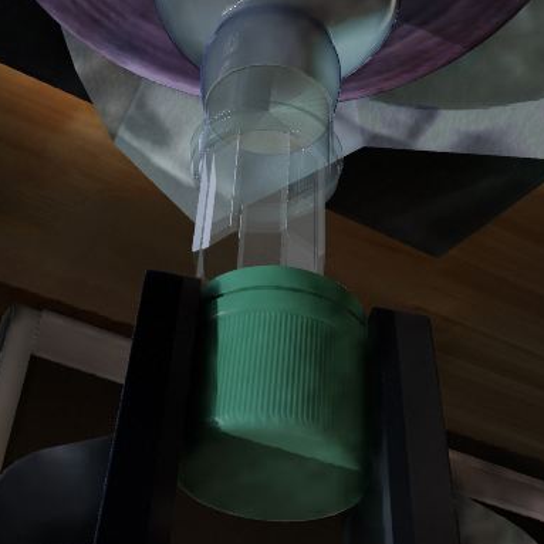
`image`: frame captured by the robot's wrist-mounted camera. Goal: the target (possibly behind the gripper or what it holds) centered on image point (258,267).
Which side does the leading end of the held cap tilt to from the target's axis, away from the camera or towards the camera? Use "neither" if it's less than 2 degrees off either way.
away
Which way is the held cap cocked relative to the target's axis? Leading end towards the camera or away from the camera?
away
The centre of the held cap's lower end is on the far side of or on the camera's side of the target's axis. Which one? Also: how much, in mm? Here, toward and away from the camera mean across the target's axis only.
0 mm
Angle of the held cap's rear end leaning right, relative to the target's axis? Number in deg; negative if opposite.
-1
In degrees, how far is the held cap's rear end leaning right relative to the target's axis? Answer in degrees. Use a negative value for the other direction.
-1
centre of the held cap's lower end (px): (277, 320)
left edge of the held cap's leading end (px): (189, 313)
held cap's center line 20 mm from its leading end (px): (269, 458)
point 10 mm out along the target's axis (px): (254, 327)
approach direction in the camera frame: [0.08, -0.70, 0.71]
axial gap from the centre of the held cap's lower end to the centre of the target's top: 9 mm
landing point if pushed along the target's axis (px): (279, 269)
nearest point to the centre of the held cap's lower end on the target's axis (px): (255, 318)
